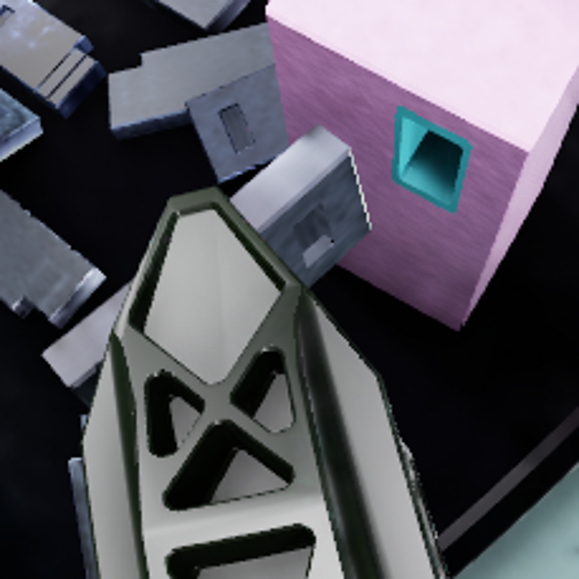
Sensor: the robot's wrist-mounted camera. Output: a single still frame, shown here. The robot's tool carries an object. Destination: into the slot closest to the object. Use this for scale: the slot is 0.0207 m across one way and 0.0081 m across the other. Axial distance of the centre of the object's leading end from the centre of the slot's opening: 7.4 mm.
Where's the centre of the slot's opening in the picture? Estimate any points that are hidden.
(428, 164)
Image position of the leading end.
(346, 178)
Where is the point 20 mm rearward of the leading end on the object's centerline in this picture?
(225, 285)
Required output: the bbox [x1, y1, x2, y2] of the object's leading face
[315, 121, 373, 230]
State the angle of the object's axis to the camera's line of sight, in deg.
73
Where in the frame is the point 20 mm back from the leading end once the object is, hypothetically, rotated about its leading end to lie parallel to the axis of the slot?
(255, 311)
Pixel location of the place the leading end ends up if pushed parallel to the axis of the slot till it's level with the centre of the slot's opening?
(376, 132)
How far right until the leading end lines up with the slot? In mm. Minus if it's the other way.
+7.7
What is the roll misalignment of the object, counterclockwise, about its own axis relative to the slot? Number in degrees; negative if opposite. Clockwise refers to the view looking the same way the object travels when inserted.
+14
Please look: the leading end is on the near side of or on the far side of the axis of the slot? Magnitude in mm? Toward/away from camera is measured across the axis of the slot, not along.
0.1 mm to the near side
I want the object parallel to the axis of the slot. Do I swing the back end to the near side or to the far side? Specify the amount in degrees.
1° to the far side
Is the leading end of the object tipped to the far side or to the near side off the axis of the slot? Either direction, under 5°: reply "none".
none
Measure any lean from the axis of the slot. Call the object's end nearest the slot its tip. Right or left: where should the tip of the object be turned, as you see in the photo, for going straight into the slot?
left
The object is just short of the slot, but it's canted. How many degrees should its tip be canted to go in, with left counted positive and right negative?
+14°
